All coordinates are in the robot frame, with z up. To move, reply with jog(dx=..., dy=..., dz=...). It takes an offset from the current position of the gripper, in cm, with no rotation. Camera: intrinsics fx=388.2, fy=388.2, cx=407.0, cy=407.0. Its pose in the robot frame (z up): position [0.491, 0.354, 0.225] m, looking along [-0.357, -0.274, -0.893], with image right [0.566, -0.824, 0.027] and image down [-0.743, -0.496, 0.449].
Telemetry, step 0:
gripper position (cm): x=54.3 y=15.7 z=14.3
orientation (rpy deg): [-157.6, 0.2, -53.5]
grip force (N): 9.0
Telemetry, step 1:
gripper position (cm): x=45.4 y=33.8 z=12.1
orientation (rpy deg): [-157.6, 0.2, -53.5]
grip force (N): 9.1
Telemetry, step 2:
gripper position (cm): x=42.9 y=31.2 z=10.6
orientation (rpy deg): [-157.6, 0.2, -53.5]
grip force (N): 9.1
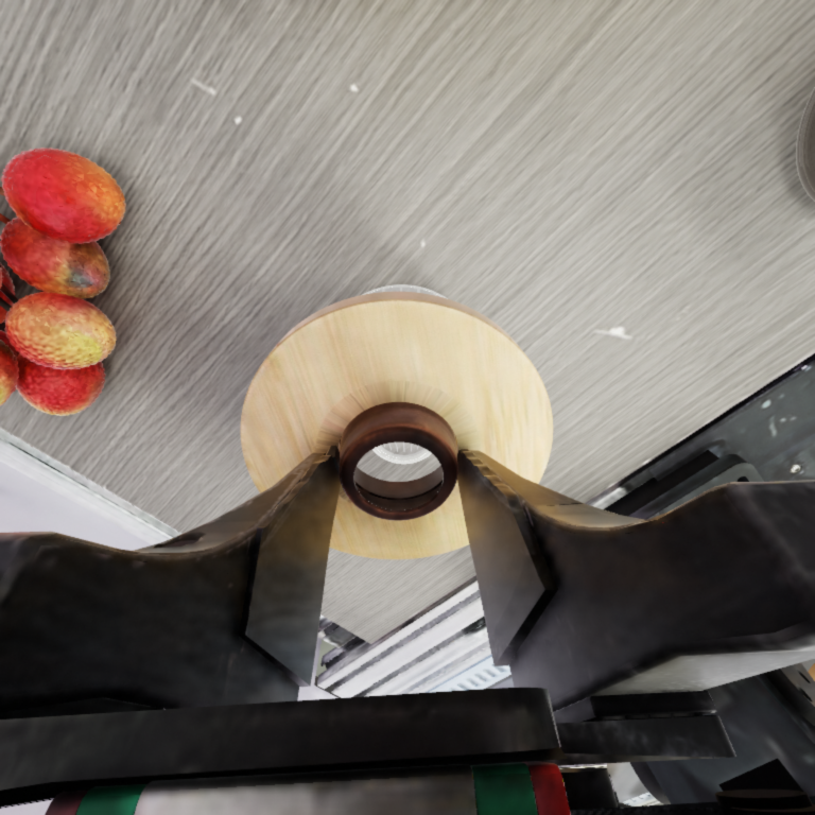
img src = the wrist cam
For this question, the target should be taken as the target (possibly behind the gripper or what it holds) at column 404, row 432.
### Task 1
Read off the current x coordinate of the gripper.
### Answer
42.9 cm

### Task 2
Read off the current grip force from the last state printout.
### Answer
9.1 N

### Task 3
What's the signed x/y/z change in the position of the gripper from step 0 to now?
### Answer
x=-11.4 y=15.5 z=-3.7

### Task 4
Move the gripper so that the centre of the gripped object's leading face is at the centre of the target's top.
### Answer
jog(dx=0.1, dy=-0.2, dz=-0.4)

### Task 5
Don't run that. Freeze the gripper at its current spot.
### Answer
jog(dx=0.0, dy=0.0, dz=0.0)
